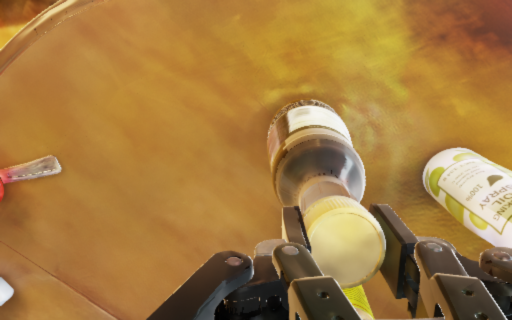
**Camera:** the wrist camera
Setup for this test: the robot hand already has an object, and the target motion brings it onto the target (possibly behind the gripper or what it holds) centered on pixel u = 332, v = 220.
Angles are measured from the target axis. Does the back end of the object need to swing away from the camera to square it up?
Yes

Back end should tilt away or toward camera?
away

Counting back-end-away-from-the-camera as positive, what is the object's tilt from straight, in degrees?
-7 degrees

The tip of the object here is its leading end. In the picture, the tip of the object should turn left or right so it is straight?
right

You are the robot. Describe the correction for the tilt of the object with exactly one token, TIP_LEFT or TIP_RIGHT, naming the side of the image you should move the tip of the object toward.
TIP_RIGHT

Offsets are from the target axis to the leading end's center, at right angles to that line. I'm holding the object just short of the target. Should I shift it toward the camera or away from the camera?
I should shift it toward the camera.

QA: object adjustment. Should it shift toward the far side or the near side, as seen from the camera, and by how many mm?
Near side, 3 mm
